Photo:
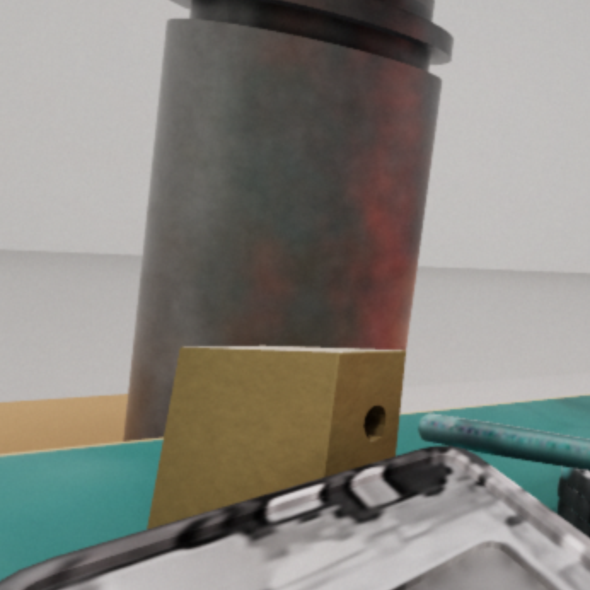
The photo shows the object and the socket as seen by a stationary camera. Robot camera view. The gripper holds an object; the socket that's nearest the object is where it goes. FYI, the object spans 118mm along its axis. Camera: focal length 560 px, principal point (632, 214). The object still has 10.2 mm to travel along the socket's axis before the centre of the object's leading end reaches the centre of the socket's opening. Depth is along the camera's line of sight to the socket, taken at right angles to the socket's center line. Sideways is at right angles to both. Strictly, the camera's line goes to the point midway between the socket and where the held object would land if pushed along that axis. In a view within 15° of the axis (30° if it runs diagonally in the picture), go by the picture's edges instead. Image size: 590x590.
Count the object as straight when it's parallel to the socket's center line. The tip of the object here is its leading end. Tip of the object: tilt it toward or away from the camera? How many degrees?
Away, 15°
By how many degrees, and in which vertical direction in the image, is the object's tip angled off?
5° up
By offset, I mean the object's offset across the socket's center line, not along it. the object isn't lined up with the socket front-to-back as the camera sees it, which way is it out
back, away from the camera
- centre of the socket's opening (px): (375, 423)
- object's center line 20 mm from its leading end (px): (497, 439)
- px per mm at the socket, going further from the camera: 2.7
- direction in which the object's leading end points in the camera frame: [-0.99, -0.13, 0.08]
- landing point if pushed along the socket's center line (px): (388, 423)
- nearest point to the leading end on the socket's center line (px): (409, 425)
